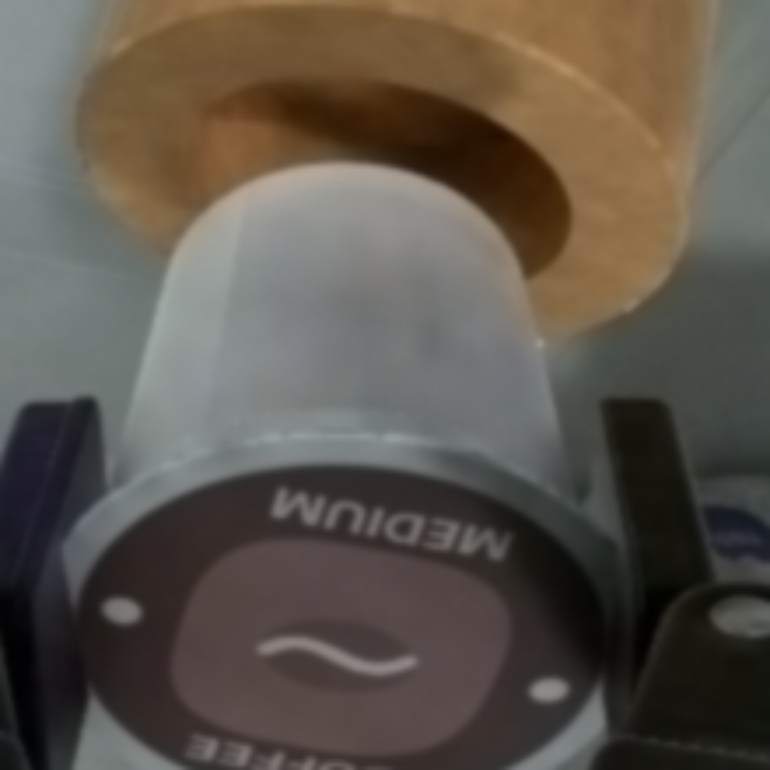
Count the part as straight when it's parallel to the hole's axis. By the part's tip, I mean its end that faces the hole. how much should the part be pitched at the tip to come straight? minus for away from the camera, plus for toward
+20°

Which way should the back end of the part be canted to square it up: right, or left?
It should be canted left.

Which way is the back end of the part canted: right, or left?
It's canted right.

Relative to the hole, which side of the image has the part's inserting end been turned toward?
Left
